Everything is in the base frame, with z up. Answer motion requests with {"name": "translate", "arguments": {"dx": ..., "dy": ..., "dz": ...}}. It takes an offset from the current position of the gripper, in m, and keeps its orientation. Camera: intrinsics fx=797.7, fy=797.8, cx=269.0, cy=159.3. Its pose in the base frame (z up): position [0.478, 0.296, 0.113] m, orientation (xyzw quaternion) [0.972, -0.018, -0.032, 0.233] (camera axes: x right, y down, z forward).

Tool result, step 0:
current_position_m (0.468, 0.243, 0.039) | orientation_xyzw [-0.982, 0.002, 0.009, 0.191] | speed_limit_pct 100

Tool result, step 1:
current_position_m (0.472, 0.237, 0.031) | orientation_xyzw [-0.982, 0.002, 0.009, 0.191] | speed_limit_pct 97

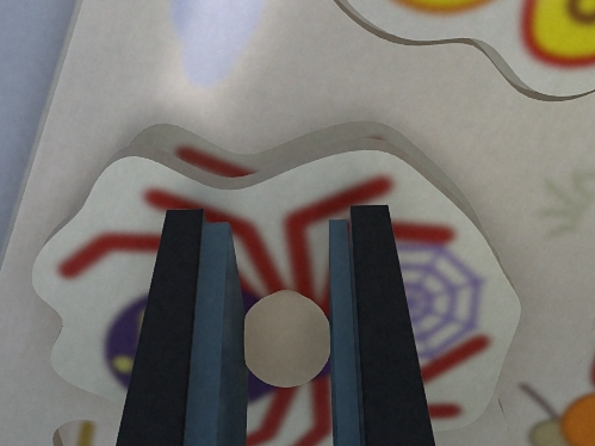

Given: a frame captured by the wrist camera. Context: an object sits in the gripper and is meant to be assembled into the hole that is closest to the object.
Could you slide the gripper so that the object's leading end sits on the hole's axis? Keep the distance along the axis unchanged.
{"name": "translate", "arguments": {"dx": 0.000, "dy": -0.003, "dz": 0.000}}

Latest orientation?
[-0.982, 0.002, 0.009, 0.191]

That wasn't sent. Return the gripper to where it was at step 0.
{"name": "translate", "arguments": {"dx": -0.004, "dy": 0.006, "dz": 0.008}}
